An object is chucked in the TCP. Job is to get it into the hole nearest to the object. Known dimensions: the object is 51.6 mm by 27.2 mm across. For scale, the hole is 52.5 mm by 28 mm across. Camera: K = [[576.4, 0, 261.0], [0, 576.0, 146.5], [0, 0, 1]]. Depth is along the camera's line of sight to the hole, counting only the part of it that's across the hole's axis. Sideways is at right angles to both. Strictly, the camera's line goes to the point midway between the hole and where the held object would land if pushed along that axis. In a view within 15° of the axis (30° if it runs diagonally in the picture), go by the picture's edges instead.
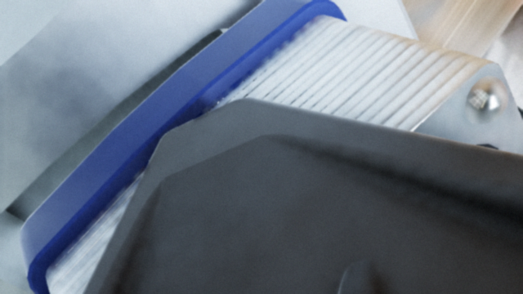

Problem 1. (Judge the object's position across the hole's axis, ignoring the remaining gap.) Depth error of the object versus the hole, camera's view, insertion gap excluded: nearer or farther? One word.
nearer

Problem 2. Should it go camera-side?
No.

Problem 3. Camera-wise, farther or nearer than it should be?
Nearer

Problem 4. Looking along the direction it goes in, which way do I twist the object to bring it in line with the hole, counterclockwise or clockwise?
Twist it 2° counterclockwise.

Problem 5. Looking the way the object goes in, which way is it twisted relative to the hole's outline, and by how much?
Clockwise, 2°

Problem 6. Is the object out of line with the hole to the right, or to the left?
right

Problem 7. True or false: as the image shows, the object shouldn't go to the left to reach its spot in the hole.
False

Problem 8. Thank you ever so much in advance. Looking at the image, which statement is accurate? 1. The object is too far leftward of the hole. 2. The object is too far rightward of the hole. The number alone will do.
2

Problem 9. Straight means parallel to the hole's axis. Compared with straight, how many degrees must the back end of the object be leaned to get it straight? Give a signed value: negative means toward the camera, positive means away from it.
+10°

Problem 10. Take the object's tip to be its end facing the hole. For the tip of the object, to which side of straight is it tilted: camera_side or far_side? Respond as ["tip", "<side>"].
["tip", "far_side"]

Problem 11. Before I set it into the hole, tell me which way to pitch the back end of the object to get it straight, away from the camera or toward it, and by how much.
Away from the camera by 10°
